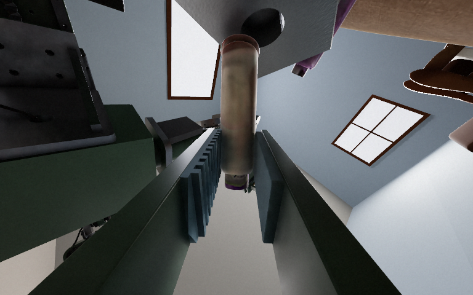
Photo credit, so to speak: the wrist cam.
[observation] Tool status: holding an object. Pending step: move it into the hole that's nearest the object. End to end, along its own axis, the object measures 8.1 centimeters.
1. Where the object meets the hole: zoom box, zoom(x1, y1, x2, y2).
zoom(130, 0, 360, 230)
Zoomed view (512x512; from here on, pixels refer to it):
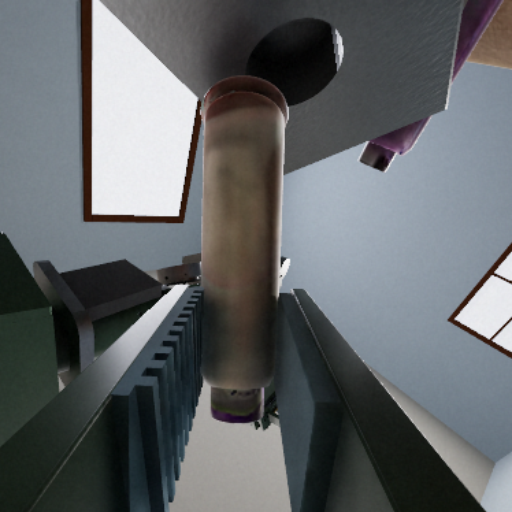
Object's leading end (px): (244, 111)
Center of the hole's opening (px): (292, 69)
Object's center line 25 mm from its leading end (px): (242, 204)
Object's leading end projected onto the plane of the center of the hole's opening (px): (241, 82)
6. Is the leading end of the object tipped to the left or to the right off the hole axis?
Right
